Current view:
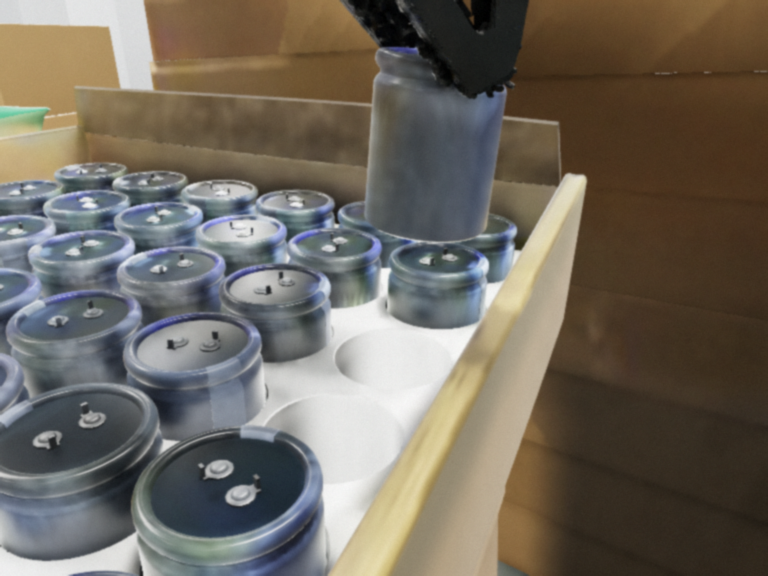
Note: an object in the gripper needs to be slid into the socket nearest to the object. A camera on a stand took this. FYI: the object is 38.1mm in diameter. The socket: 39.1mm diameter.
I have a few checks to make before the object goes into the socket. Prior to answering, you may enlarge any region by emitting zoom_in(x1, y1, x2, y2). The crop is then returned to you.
zoom_in(220, 0, 650, 430)
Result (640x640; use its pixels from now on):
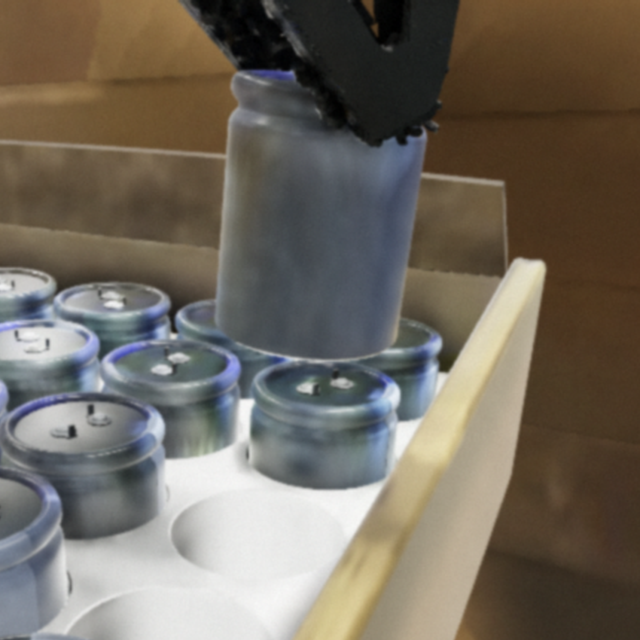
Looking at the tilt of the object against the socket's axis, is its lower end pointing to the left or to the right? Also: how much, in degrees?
3.5° left
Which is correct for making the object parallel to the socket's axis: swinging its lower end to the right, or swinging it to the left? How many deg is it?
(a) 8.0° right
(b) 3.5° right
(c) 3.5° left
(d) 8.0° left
b
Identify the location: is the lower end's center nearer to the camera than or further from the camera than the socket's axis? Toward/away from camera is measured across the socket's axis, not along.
Further
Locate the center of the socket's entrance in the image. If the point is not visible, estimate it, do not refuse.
(257, 530)
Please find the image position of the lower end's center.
(304, 331)
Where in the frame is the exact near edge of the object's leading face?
(305, 362)
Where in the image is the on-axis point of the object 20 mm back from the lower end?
(315, 237)
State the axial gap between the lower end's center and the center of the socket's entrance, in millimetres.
46.3
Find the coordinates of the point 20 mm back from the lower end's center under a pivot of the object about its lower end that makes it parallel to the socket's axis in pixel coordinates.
(309, 237)
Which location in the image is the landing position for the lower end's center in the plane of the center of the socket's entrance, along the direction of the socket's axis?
(295, 522)
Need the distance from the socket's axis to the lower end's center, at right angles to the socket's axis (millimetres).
9.8
